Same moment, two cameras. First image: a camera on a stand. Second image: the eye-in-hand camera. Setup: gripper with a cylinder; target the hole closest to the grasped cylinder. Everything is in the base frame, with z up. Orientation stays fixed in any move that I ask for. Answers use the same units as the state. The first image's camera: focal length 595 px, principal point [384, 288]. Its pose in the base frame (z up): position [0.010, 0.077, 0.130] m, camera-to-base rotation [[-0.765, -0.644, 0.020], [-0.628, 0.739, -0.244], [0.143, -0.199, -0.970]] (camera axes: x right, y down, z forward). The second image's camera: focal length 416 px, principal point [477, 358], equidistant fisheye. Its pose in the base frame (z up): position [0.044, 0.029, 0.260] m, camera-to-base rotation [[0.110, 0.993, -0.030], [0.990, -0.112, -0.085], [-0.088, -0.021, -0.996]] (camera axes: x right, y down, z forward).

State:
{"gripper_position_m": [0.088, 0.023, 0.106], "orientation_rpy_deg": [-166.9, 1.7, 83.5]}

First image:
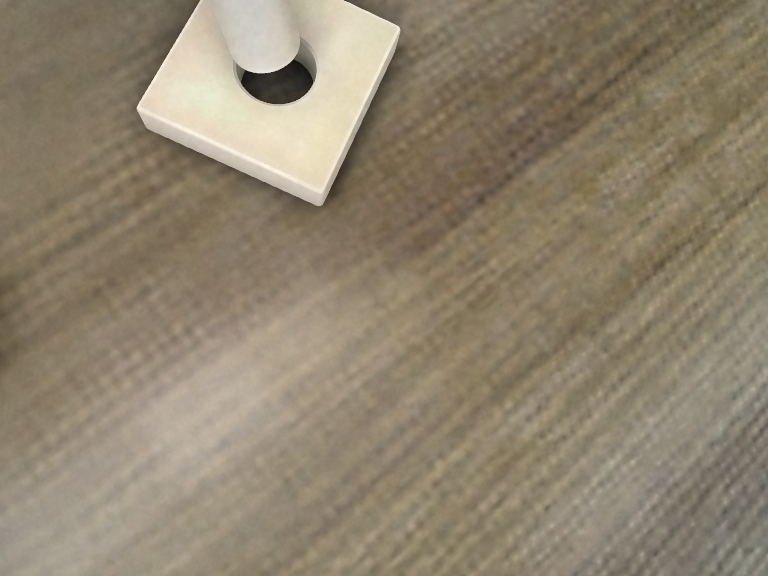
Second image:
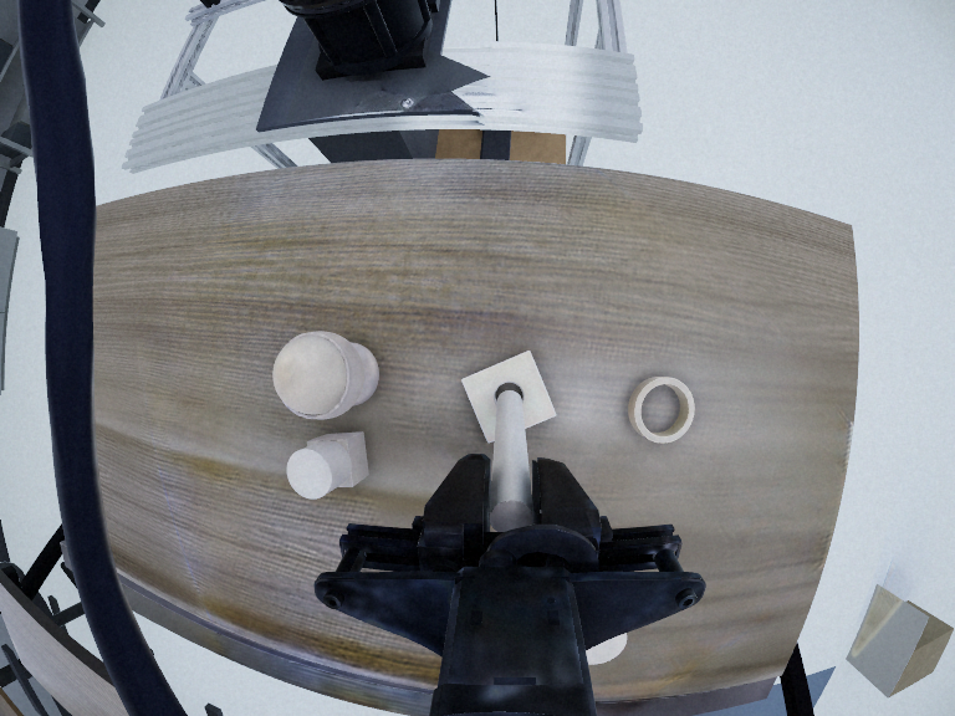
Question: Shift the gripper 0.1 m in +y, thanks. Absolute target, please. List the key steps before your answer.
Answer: Now at [0.088, 0.023, 0.106]
Move by [0.000, 0.100, 0.000]
x: 0.088 + 0.000 = 0.088
y: 0.023 + 0.100 = 0.123
z: 0.106 + 0.000 = 0.106
=> [0.088, 0.123, 0.106]
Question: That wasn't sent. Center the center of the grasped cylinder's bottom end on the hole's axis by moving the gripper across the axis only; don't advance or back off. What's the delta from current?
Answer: [-0.003, 0.000, 0.000]
